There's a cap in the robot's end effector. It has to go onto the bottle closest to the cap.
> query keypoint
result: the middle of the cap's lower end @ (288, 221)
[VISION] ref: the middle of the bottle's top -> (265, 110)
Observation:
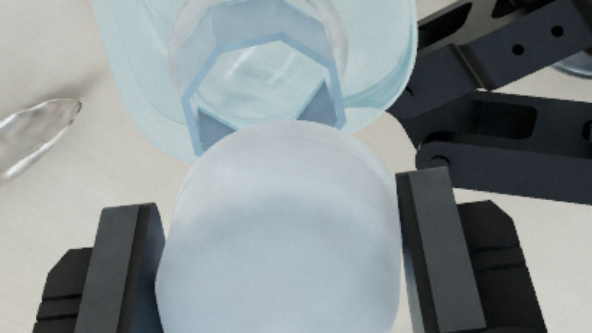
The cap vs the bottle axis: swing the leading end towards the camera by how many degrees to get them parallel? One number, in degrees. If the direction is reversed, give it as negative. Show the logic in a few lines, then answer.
Leading end at (288, 221)
20 mm back along its center line: (290, 302)
If it were straight, that would be at (307, 303)
The difference has a component of 4.7 px closer to the camera
At about 6.37 px/mm, that's 4.7 / 6.37 = 0.7 mm
Its back end leans asin(0.7 / 20) = 2° that way, so its leading end points farther from the camera
Answer: 2
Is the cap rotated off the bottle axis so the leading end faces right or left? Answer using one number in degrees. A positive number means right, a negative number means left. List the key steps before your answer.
Leading end at (288, 221)
20 mm back along its center line: (290, 302)
If it were straight, that would be at (307, 303)
The difference has a component of 16.3 px left
At about 7.86 px/mm, that's 16.3 / 7.86 = 2.1 mm
Its back end leans asin(2.1 / 20) = 6° that way, so its leading end points right
Answer: 6
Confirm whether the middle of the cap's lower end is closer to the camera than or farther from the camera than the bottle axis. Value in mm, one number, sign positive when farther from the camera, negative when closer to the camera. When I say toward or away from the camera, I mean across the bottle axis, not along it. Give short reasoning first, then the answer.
Leading end at (288, 221), bottle at (265, 110)
Gap along the axis ≈ 34.5 mm
Pushed straight on, it lands at (263, 111)
Its miss has a component of 0.7 px farther from the camera
Scale that way ≈ 5.51 px/mm
Offset = 0.7 / 5.51 = 0.1 mm
Answer: 0.1
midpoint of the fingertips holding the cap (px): (284, 270)
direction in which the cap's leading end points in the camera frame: [0.00, -0.54, 0.84]
